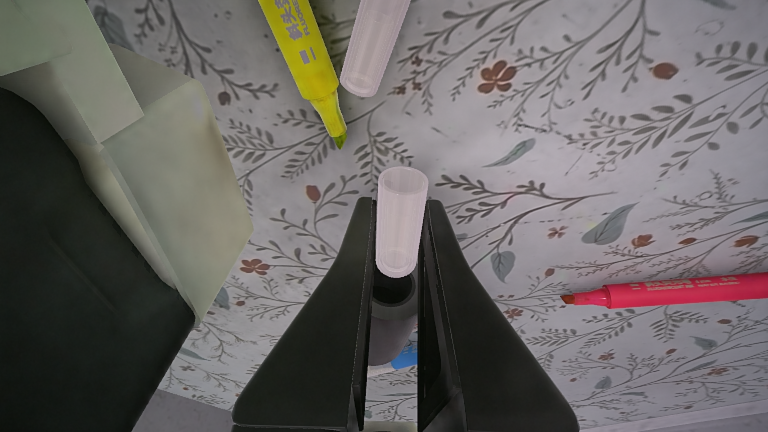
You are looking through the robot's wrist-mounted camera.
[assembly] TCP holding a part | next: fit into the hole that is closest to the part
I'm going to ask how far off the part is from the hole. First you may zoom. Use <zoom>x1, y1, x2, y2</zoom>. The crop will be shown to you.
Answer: <zoom>320, 190, 500, 370</zoom>
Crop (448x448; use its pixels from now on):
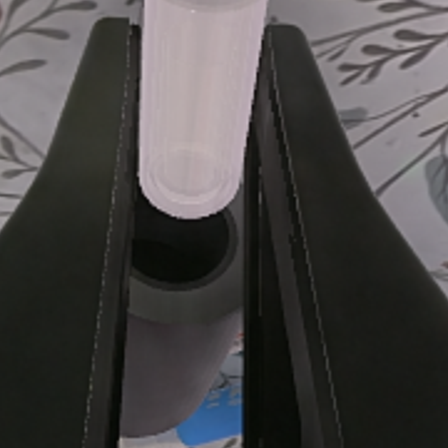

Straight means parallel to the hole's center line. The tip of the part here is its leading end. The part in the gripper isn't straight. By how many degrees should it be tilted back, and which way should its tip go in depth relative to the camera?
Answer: 3°, tip away from the camera

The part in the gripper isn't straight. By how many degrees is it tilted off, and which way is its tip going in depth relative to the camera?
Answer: 3°, tip toward the camera

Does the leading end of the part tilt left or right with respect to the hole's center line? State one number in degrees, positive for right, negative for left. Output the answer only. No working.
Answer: +10

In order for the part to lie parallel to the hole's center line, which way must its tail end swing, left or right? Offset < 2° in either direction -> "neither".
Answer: right

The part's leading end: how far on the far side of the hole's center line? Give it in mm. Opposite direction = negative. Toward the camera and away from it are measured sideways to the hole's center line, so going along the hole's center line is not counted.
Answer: +0.2
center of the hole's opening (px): (170, 229)
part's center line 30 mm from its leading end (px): (203, 17)
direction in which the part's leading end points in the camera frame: [-0.04, 0.76, 0.65]
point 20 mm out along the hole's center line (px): (198, 150)
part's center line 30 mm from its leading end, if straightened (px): (239, 36)
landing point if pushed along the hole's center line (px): (171, 228)
